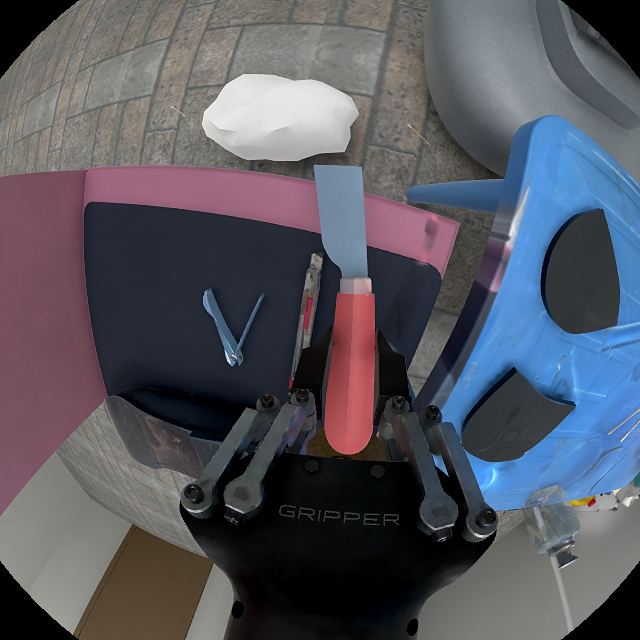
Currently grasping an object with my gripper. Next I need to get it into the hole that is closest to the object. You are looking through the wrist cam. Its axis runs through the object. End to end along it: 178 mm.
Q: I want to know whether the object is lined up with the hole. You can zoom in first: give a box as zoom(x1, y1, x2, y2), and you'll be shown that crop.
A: zoom(240, 260, 480, 500)
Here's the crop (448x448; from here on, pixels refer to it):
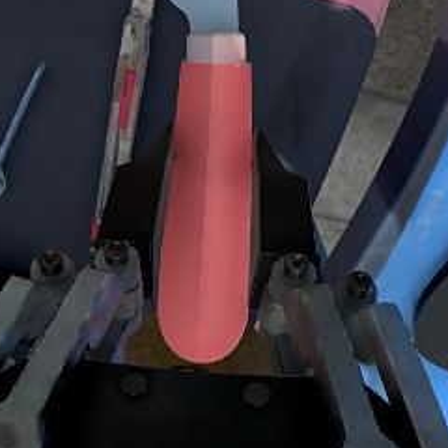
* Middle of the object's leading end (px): (199, 353)
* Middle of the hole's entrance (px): (199, 373)
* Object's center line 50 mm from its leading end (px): (205, 230)
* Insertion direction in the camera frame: [-0.12, 0.91, 0.41]
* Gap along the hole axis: 15.2 mm
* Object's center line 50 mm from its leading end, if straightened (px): (229, 249)
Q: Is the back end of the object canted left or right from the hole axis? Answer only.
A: Left
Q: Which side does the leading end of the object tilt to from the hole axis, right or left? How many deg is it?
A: Right, 10 degrees
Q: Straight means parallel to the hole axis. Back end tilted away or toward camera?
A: away
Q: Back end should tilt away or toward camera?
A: toward
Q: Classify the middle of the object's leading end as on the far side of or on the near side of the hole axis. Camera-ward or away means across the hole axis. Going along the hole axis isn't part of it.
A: Near side
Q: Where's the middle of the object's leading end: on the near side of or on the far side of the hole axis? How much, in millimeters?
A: Near side, 2.7 mm
